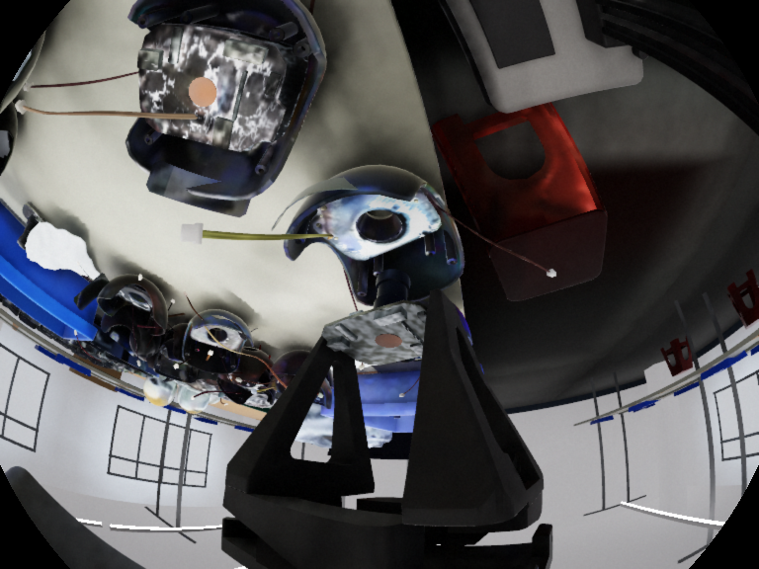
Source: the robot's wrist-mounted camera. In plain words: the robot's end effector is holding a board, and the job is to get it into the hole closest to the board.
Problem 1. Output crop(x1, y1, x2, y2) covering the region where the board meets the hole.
crop(270, 150, 500, 380)
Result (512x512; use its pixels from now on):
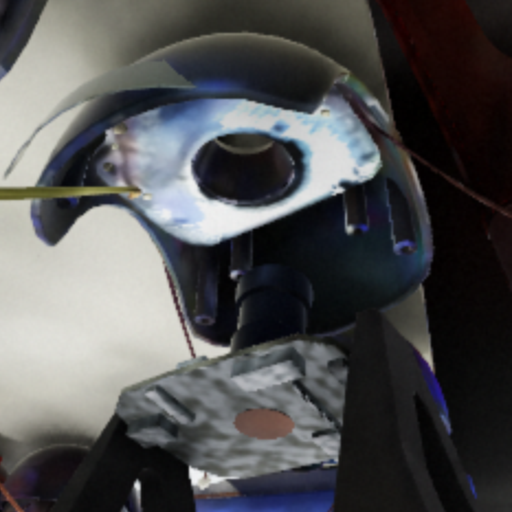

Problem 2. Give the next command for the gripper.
Tilt the board's tail end 3 deg to the right and 8 deg away from the viewer, pivoting on its leading end. Move the board 7.9 mm to the left and 7.8 mm toward the viewer. Then guide it straight in.

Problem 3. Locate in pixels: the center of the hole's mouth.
[242, 171]

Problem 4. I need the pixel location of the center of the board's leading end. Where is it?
[275, 288]

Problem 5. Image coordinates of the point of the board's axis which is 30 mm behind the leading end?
[265, 408]

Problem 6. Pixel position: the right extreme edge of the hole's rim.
[294, 172]

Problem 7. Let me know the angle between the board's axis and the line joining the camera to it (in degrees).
48 deg

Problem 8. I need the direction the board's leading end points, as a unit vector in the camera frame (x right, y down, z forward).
[0.09, -0.75, 0.65]

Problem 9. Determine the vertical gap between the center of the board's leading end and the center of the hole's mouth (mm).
27.2 mm

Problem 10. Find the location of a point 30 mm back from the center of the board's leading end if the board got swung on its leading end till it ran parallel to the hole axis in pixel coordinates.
[273, 418]

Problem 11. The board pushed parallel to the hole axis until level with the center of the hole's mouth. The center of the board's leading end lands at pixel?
[275, 194]
